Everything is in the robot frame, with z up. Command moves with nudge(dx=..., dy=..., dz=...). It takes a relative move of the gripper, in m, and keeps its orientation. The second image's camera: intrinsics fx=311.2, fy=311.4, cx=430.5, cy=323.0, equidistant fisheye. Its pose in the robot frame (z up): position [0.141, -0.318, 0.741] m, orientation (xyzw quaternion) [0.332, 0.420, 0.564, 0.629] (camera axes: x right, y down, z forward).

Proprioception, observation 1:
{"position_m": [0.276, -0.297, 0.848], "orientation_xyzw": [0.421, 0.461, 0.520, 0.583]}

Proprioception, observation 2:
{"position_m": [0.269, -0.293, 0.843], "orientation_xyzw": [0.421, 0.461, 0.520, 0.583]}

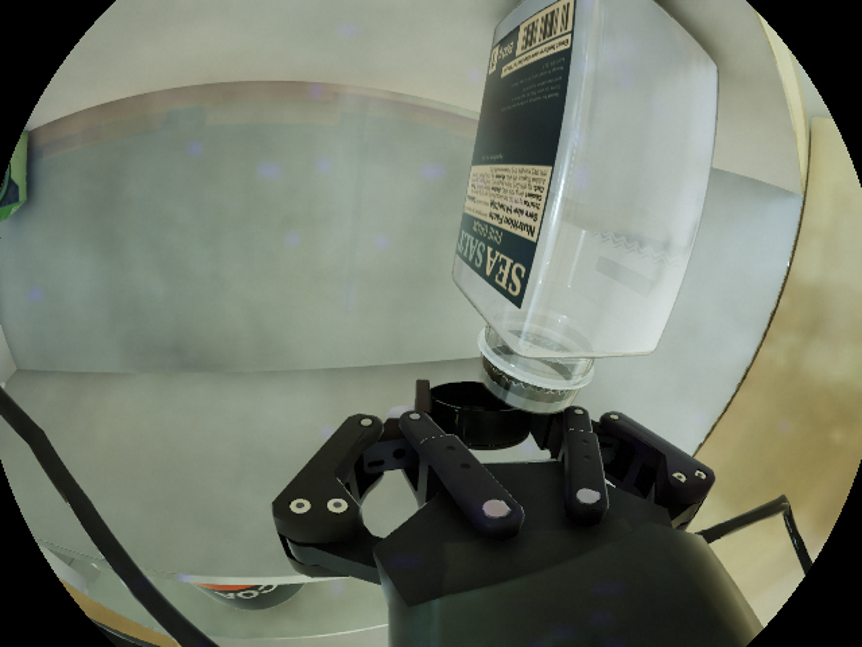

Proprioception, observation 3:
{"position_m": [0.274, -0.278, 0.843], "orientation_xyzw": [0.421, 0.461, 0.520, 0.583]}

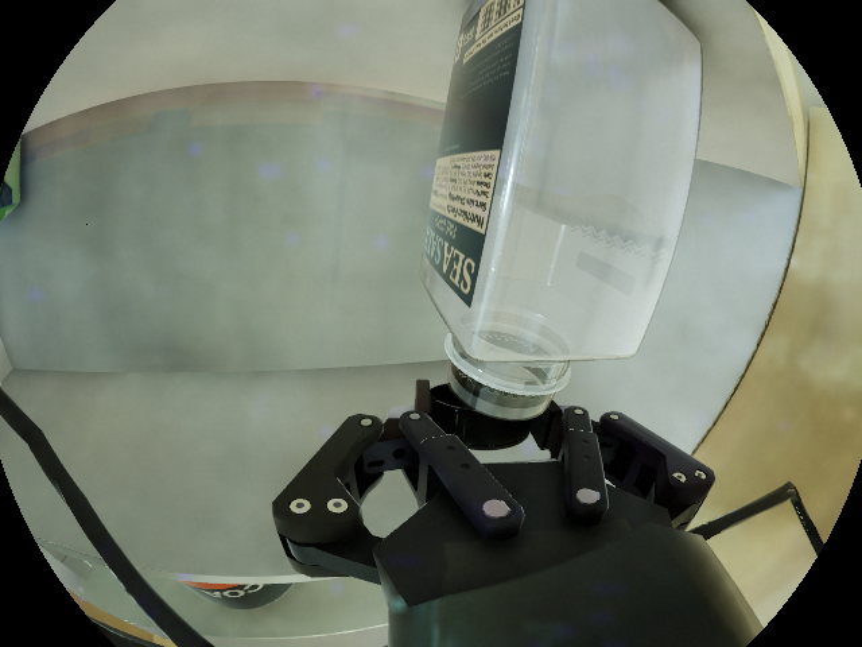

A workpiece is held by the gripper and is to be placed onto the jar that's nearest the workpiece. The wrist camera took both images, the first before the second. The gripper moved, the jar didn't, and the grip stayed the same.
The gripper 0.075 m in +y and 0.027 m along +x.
nudge(dx=0.027, dy=0.075, dz=0.000)

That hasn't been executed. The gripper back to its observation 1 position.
nudge(dx=0.002, dy=-0.019, dz=0.005)

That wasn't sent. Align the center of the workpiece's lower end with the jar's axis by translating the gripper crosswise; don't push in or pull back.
nudge(dx=-0.014, dy=0.002, dz=0.000)

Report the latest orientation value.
[0.421, 0.461, 0.520, 0.583]
